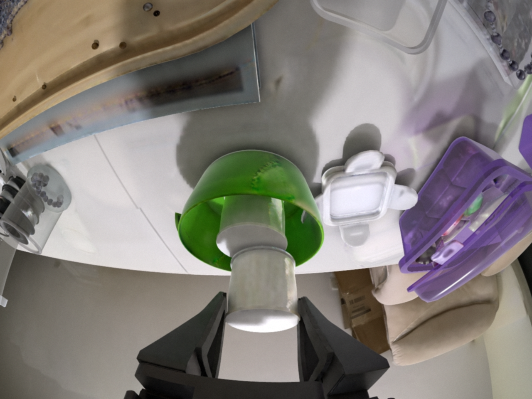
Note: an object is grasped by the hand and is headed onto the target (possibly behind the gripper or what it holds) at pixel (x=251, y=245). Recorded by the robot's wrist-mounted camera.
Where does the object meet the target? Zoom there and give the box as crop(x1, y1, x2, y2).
crop(200, 190, 360, 350)
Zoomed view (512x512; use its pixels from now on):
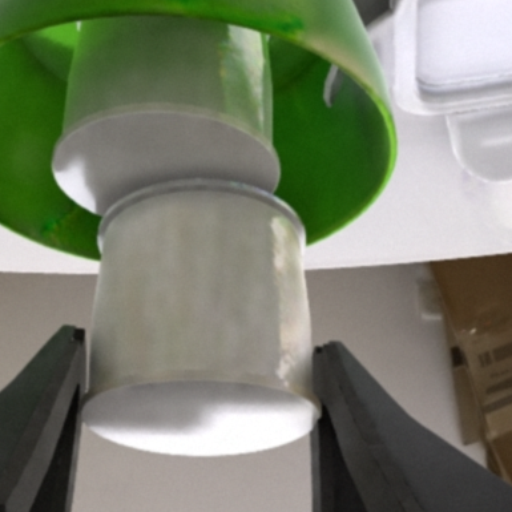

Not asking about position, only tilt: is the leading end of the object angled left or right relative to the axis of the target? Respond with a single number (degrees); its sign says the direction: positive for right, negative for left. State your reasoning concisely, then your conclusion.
Leading end at [201, 240]
30 mm back along its center line: [200, 356]
If it were straight, that would be at [199, 361]
The difference has a component of 0.4 px right
At about 4.69 px/mm, that's 0.4 / 4.69 = 0.1 mm
Its back end leans asin(0.1 / 30) = 0° that way
Answer: 0

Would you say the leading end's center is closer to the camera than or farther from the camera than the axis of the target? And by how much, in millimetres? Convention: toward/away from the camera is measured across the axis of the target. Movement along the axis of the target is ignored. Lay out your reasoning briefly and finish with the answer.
Leading end at [201, 240], target at [164, 178]
Gap along the axis ≈ 3.9 mm
Pushed straight on, it lands at [202, 226]
Its miss has a component of 46.1 px farther from the camera
Scale that way ≈ 2.15 px/mm
Offset = 46.1 / 2.15 = 21.4 mm
Answer: 21.4 mm farther

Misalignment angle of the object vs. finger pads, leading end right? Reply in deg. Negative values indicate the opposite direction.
-1

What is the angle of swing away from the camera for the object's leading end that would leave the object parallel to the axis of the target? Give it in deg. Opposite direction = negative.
-7
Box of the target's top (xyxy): [50, 111, 278, 231]
